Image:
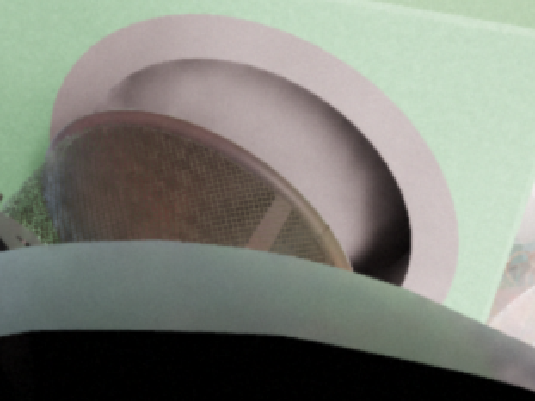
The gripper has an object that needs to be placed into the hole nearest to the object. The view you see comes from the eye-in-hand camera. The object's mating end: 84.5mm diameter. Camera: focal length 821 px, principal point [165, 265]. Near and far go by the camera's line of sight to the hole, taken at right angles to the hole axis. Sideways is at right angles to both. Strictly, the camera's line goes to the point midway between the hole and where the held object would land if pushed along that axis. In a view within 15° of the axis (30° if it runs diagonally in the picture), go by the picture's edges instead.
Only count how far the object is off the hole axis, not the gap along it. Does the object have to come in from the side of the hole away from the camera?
Yes

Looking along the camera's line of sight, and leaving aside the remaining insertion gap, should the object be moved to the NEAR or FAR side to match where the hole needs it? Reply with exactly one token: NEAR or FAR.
NEAR

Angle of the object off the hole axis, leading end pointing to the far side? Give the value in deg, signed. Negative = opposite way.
-7

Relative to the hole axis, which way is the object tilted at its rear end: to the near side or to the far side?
far side

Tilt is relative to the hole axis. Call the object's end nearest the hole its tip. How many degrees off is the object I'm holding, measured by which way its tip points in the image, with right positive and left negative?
2°

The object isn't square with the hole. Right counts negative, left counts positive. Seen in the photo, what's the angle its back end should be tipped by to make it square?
-2°

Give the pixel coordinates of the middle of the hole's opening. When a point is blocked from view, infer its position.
[235, 216]

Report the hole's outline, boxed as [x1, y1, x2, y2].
[83, 58, 410, 340]

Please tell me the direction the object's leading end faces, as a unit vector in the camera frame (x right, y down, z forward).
[0.50, -0.69, 0.52]

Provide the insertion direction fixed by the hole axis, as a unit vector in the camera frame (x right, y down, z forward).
[0.44, -0.65, 0.62]

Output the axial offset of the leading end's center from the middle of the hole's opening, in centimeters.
1.39

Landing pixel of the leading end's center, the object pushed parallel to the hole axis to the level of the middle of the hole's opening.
[216, 215]

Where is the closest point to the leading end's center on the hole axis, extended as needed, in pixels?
[212, 252]
